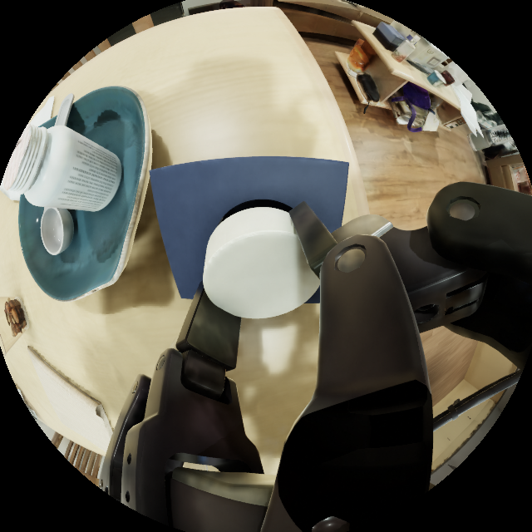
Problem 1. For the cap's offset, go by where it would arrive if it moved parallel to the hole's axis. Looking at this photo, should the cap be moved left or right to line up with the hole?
It should be moved right.
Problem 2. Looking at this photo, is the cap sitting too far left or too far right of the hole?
It's sitting too far left.
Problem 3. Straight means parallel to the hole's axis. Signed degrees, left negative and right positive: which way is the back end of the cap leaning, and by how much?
+12°
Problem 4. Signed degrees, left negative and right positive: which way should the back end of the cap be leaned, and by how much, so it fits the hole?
-12°
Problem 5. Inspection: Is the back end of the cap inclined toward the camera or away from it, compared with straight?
The back end is inclined 7° away from the camera.
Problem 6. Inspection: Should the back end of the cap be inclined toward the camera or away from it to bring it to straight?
The back end should be inclined 7° toward the camera.
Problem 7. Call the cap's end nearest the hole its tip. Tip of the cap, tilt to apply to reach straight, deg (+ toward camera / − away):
-7°
